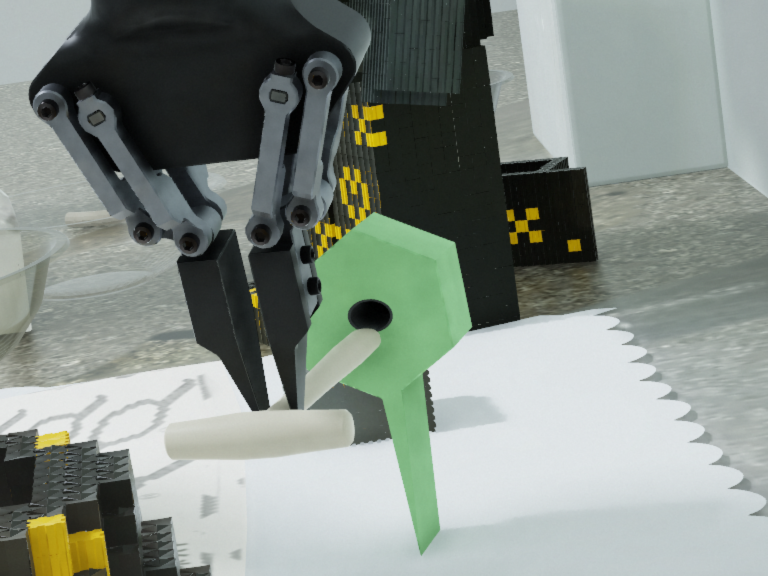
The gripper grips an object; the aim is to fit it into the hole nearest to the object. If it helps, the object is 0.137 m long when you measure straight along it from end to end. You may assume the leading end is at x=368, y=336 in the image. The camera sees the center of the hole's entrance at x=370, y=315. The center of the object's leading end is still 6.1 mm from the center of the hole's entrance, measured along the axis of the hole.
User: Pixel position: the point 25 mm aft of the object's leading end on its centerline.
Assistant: x=349, y=353

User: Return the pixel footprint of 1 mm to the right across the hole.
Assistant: 2.9

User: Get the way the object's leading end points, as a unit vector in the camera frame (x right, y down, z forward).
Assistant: [0.23, -0.20, 0.95]

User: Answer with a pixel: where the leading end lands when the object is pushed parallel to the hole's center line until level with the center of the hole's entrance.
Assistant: x=372, y=332

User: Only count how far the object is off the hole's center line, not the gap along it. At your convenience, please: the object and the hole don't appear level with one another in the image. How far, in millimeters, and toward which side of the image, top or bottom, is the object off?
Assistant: Toward the bottom, 5.6 mm

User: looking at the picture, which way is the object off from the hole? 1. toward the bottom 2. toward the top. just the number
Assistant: 1

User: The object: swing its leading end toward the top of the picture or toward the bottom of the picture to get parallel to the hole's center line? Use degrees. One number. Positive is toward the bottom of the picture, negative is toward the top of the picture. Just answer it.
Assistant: -1

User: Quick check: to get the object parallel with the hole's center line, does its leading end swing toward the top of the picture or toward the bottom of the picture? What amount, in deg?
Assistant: 1° up

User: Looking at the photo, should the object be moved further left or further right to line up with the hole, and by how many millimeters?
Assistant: Further left, 0.8 mm

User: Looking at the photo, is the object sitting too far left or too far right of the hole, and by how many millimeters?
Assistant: Too far right, 0.8 mm

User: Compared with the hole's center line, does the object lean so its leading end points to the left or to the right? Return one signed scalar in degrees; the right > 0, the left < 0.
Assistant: 0
